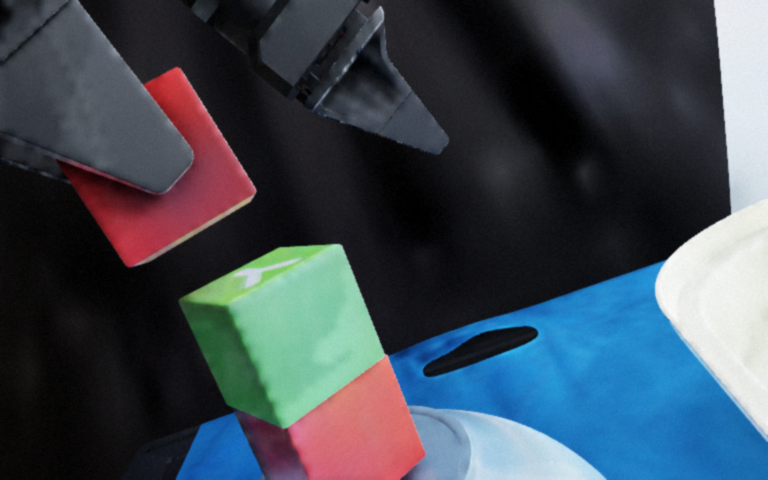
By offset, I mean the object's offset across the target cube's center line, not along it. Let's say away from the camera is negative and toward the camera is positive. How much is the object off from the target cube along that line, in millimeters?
-3.1 mm
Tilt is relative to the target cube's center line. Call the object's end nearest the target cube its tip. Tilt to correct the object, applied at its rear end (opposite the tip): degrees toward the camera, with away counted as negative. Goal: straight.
8°
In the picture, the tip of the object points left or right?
right
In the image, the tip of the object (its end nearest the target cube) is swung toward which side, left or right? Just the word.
right
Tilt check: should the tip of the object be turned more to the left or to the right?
left
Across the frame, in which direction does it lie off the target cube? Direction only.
left
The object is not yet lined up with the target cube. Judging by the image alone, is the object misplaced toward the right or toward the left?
Toward the left
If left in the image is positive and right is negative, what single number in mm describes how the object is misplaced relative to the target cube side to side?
+8.4 mm
